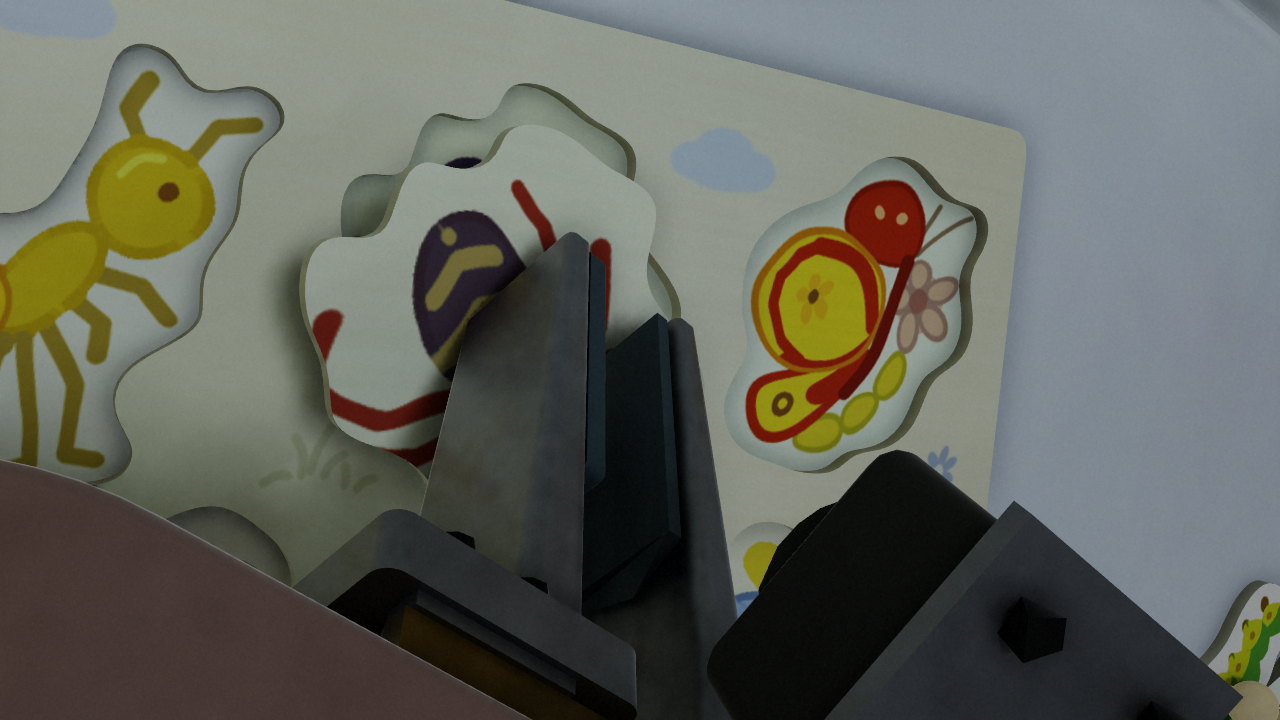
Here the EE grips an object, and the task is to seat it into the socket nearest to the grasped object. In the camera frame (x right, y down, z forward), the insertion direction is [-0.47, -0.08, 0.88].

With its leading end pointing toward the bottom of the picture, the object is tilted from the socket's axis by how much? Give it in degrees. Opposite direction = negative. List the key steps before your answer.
Leading end at (510, 351)
10 mm back along its center line: (537, 358)
If it were straight, that would be at (537, 356)
The difference has a component of 2.5 px toward the bottom of the picture
At about 7.02 px/mm, that's 2.5 / 7.02 = 0.4 mm
Its back end leans asin(0.4 / 10) = 2° that way, so its leading end points toward the top of the picture
Answer: -2

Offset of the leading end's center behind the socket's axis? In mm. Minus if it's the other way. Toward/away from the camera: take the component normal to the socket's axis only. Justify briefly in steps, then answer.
Leading end at (510, 351), socket at (523, 277)
Gap along the axis ≈ 28.5 mm
Pushed straight in, it lands at (446, 339)
Its miss has a component of 69.2 px toward the viewer
Scale that way ≈ 5.45 px/mm
Offset = 69.2 / 5.45 = 12.7 mm
Answer: -12.7

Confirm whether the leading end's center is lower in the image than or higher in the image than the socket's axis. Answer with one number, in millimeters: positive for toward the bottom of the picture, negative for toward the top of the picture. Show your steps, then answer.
Leading end at (510, 351), socket at (523, 277)
Gap along the axis ≈ 28.5 mm
Pushed straight in, it lands at (446, 339)
Its miss has a component of 69.8 px toward the bottom of the picture
Scale that way ≈ 5.79 px/mm
Offset = 69.8 / 5.79 = 12.1 mm
Answer: +12.1

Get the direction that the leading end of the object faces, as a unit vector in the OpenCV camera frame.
[-0.47, -0.11, 0.87]
